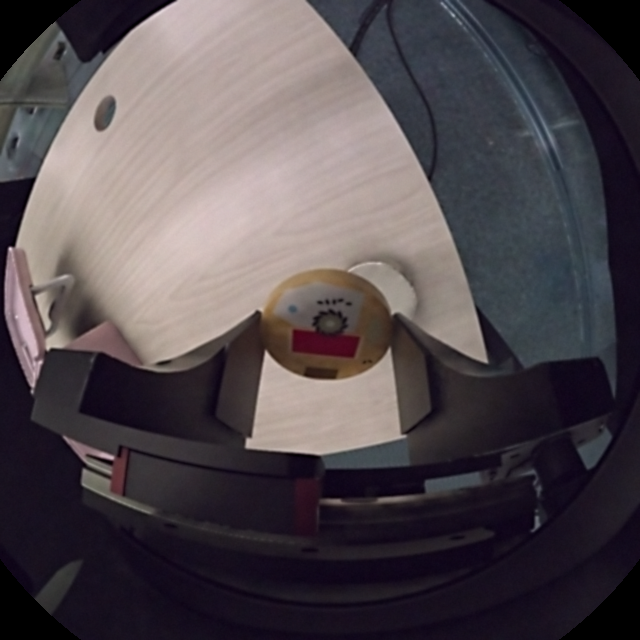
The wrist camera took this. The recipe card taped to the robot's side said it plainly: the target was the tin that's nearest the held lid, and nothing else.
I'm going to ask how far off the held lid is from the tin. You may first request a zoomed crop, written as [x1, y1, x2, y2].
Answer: [190, 140, 440, 390]
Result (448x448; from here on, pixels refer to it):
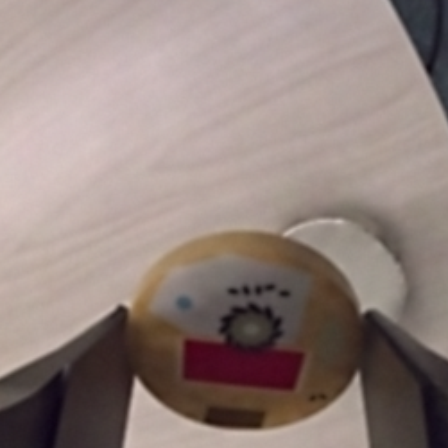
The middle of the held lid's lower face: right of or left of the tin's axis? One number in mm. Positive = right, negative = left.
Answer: -26
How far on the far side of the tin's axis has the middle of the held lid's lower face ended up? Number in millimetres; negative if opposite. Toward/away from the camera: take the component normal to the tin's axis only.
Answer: -8
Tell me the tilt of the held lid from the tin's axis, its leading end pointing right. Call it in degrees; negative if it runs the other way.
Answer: -11
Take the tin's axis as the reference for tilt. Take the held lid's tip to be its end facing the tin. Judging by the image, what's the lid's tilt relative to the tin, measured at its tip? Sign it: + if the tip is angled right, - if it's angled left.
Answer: -11°
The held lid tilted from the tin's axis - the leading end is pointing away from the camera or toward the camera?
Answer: Toward
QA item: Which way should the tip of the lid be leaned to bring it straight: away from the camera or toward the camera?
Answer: The tip should be leaned 12° away from the camera.
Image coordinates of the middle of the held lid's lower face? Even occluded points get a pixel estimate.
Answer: (245, 334)
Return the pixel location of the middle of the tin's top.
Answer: (330, 294)
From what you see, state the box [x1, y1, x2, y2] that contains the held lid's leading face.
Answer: [129, 230, 361, 411]
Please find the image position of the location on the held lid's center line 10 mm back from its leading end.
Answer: (244, 357)
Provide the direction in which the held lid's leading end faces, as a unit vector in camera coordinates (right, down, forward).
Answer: [0.04, -0.62, 0.78]
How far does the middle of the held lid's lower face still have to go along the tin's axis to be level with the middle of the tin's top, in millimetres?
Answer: 70 mm
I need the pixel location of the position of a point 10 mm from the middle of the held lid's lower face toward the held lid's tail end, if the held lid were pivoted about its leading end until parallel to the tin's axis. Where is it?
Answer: (238, 349)
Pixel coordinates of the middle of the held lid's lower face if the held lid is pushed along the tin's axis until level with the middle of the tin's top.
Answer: (274, 263)
